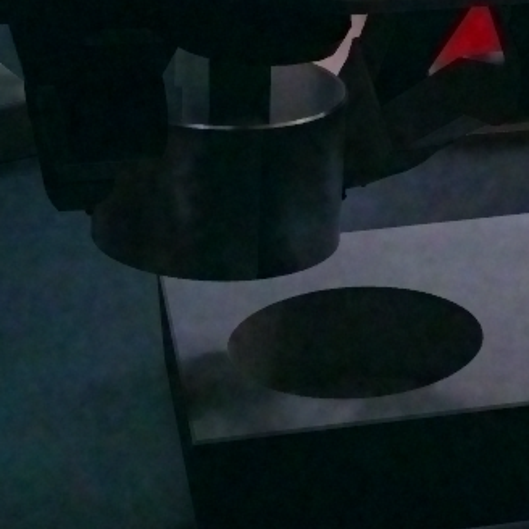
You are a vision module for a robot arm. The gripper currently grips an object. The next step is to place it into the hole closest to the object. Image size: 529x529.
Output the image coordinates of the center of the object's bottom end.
[216, 233]

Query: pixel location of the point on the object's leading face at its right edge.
[339, 237]

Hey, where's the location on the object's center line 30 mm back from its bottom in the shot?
[220, 92]

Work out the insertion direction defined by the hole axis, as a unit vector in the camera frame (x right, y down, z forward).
[0.03, 0.91, 0.41]

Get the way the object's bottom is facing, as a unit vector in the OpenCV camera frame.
[-0.07, 0.92, 0.37]

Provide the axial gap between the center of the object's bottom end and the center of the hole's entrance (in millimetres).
27.9 mm

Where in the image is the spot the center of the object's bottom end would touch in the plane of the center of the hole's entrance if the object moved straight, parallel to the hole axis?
[226, 357]

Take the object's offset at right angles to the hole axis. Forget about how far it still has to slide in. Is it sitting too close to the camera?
Yes

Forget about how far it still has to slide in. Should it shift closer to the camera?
No

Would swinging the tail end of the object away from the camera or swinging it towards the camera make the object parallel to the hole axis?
towards

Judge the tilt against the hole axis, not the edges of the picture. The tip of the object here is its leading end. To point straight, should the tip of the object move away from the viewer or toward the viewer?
away

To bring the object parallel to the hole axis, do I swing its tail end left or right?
left

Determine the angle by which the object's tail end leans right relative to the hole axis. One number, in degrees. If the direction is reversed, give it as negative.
6

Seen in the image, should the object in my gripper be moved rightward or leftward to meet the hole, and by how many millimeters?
Rightward, 26.9 mm
